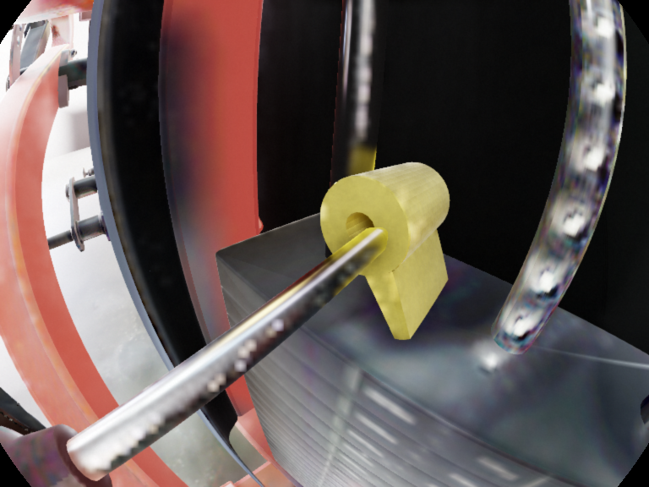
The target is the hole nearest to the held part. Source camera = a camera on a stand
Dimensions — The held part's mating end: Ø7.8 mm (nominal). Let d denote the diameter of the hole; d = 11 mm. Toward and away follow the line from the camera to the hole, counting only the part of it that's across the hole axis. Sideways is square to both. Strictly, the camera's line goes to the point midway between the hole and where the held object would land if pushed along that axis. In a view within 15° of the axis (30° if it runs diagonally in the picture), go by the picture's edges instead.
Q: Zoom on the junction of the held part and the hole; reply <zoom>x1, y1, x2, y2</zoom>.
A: <zoom>330, 190, 470, 330</zoom>
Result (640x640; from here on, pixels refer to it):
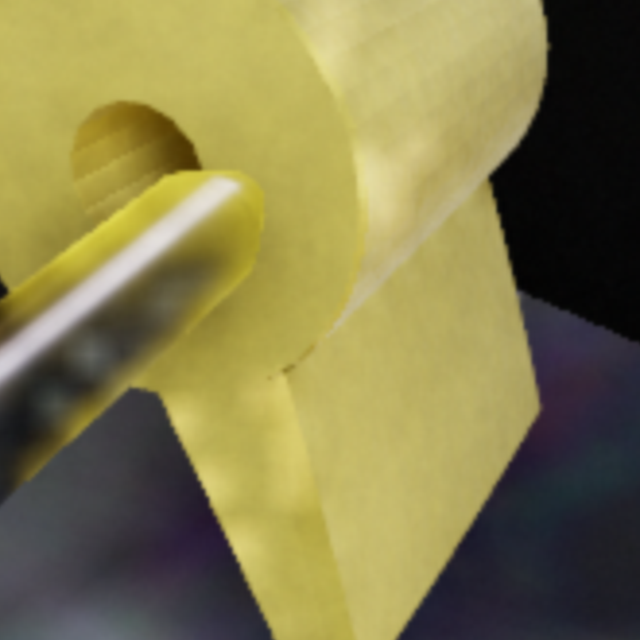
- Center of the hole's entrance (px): [136, 178]
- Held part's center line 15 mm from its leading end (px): [113, 305]
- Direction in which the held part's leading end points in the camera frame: [0.62, -0.42, 0.66]
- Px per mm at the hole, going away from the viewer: 11.3
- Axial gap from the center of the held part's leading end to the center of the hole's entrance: 1.2 mm
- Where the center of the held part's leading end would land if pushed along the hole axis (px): [246, 193]
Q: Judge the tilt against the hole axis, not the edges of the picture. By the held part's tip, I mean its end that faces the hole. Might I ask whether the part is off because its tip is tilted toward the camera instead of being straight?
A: Yes
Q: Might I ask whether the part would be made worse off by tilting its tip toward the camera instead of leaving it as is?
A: Yes
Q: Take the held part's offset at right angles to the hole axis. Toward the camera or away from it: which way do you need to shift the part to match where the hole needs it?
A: Away
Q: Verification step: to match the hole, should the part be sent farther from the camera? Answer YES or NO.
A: YES
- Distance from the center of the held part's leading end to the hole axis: 8.6 mm
